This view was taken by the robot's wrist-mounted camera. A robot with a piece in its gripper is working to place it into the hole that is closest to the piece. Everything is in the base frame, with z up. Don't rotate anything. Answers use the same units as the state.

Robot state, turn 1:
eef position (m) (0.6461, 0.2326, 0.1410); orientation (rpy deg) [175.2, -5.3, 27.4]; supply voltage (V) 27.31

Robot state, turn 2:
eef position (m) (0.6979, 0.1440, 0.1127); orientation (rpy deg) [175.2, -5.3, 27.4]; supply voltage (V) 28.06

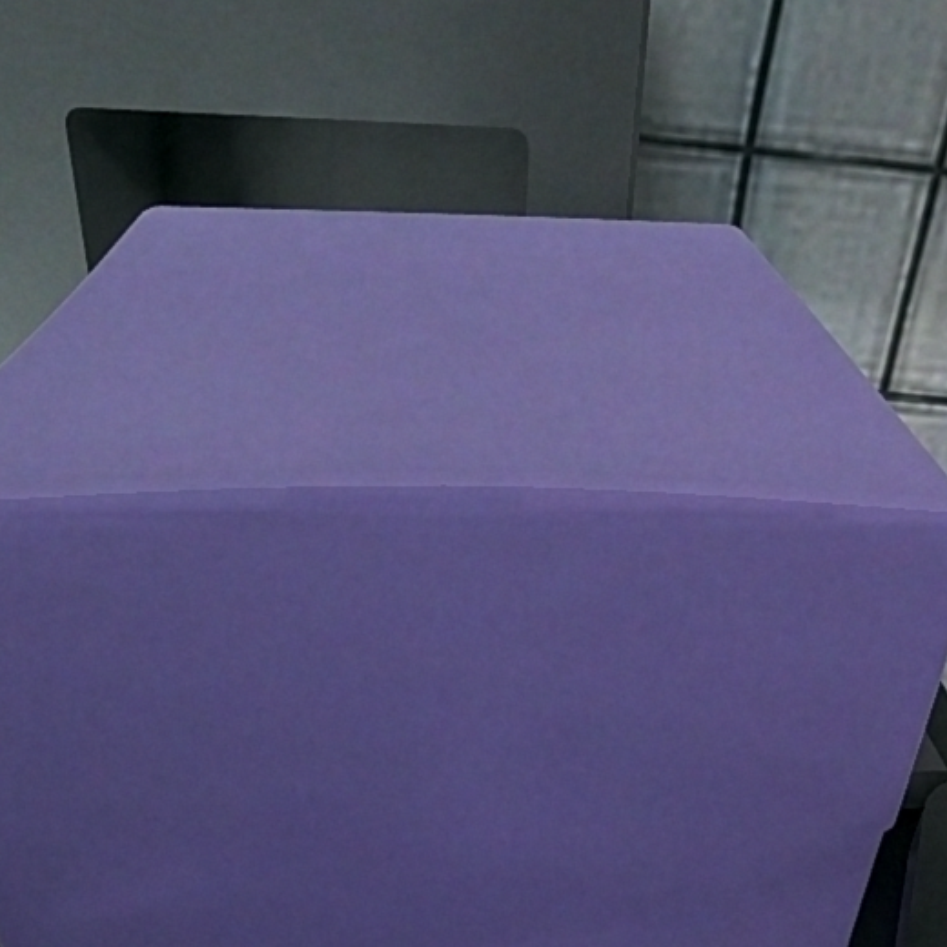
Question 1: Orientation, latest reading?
[175.2, -5.3, 27.4]
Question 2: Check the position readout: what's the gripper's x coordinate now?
0.6979 m
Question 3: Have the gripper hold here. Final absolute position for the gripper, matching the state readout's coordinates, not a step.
(0.6979, 0.1440, 0.1127)
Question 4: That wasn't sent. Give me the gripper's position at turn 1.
(0.6461, 0.2326, 0.1410)
